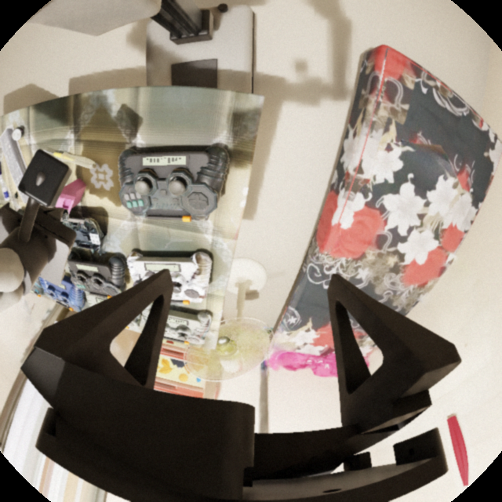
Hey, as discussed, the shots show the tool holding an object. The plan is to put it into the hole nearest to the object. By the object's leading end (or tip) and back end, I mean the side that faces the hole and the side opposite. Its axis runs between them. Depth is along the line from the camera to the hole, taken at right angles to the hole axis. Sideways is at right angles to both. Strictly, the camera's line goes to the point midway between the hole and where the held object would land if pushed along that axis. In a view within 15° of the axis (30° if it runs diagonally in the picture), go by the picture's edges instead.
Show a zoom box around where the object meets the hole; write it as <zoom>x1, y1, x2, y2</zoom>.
<zoom>10, 170, 110, 270</zoom>
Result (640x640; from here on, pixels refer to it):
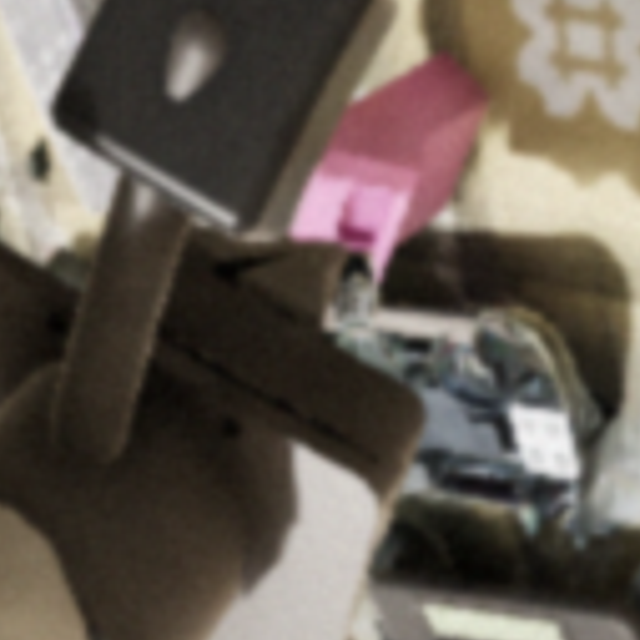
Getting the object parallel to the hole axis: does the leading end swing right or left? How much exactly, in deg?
Left, 13°
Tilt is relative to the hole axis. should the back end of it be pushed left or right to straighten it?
right
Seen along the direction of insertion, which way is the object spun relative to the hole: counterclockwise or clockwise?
It's spun counterclockwise.
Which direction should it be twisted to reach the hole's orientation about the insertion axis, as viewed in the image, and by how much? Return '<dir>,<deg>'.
clockwise,21
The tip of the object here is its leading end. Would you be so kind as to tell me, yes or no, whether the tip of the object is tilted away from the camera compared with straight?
Yes
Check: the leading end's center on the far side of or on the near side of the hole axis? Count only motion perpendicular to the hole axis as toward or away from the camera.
Near side
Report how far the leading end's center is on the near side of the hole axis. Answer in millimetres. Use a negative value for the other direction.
8
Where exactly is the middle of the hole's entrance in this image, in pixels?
(363, 215)
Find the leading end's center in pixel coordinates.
(356, 280)
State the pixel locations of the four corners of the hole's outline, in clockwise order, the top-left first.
(352, 181), (397, 191), (375, 248), (331, 239)
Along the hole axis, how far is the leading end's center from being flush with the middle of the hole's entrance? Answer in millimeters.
31 mm
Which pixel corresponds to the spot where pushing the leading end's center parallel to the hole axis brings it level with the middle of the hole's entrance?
(361, 192)
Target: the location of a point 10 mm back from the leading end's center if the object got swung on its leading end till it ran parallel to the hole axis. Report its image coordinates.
(355, 311)
